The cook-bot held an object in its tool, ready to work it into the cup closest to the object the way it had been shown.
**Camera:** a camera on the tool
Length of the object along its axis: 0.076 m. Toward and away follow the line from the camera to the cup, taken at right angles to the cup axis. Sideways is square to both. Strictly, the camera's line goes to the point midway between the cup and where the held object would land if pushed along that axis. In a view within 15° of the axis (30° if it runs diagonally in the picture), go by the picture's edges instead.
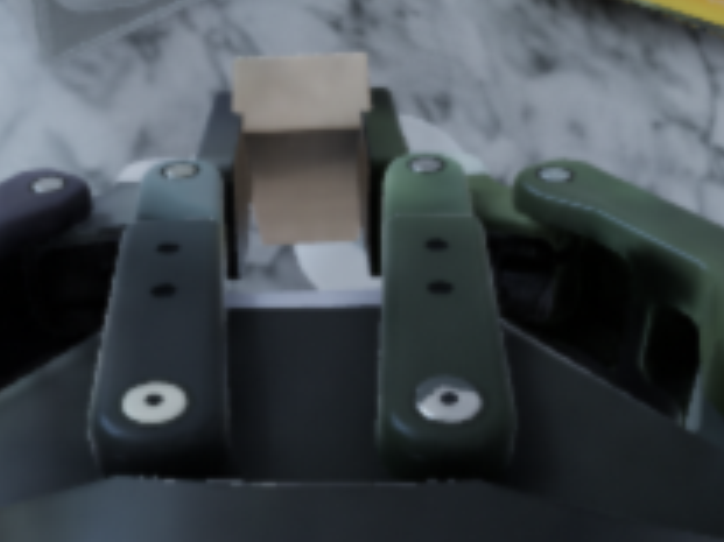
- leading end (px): (309, 216)
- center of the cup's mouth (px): (400, 187)
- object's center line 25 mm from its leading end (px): (306, 184)
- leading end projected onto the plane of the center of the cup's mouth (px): (304, 225)

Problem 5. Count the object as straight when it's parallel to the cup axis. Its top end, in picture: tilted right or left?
left

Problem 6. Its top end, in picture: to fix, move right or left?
right

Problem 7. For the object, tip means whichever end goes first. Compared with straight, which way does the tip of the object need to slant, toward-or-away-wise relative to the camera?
Toward the camera

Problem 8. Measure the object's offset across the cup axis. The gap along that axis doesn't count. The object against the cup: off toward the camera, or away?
toward the camera

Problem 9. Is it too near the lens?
Yes
